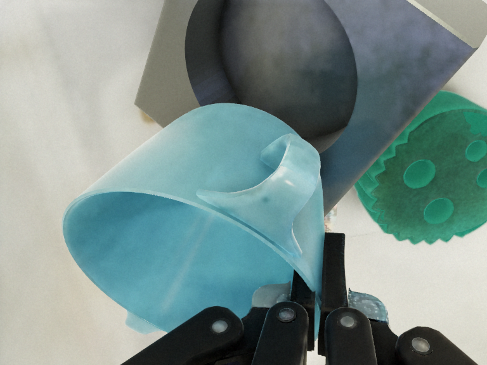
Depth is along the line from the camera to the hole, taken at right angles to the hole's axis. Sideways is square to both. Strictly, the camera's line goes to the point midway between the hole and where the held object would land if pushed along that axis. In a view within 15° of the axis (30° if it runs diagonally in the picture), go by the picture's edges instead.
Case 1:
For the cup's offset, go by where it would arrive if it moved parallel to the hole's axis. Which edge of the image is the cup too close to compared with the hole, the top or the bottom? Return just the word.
bottom

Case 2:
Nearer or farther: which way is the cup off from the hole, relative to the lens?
Farther

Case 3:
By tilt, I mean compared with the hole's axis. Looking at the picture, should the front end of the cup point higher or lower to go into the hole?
lower

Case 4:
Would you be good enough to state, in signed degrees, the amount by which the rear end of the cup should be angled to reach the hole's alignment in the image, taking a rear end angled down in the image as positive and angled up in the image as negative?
-16°
